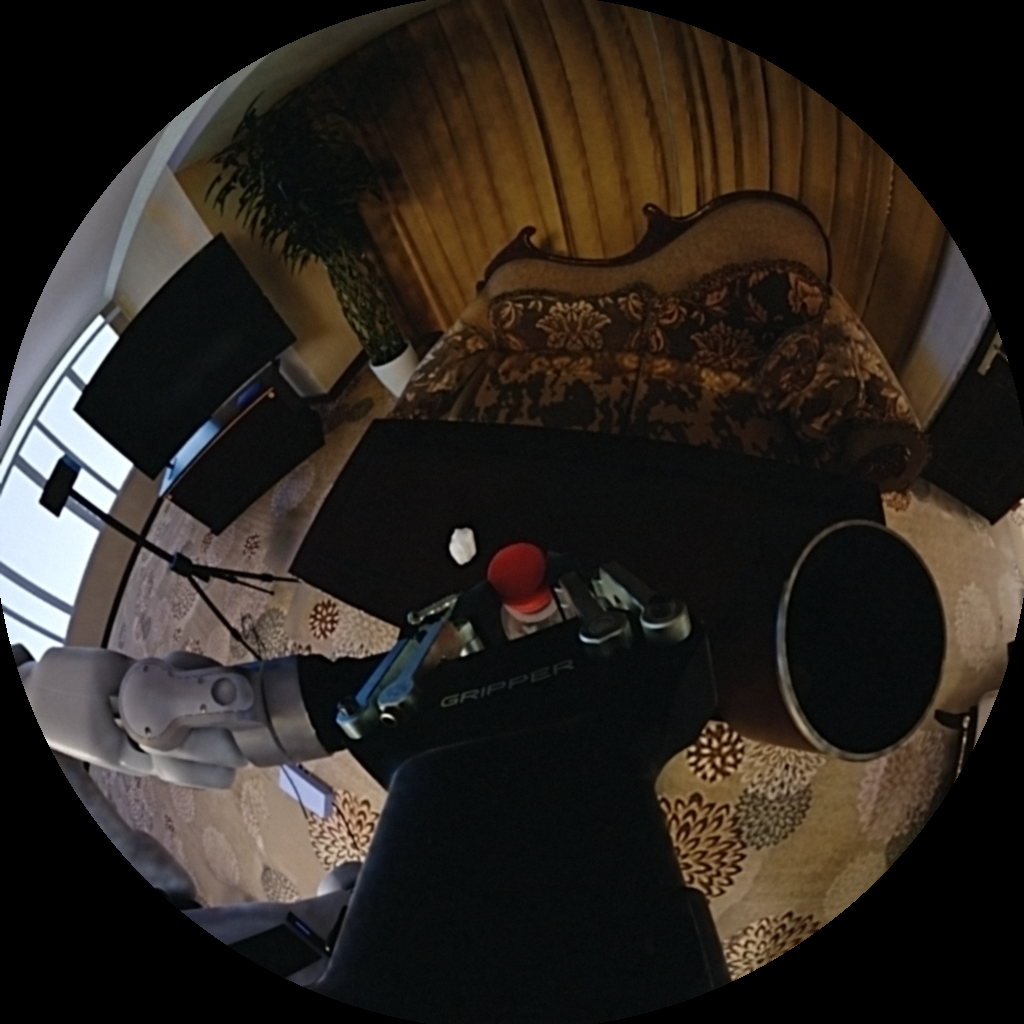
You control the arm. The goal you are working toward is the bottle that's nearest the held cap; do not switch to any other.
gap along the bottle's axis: 13.3 mm
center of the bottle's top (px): [531, 592]
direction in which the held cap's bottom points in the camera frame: [0.29, 0.53, 0.80]
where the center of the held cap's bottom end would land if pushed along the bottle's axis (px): [531, 591]
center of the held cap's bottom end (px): [526, 583]
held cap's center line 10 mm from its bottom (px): [521, 576]
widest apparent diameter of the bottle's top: 60 px
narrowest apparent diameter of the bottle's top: 55 px
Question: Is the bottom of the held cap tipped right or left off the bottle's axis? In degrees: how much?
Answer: 2 deg right
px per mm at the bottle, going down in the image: 1.7
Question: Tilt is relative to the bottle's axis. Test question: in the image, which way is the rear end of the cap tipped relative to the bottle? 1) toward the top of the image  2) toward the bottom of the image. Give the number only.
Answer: 1
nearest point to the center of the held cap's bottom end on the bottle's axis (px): [525, 584]
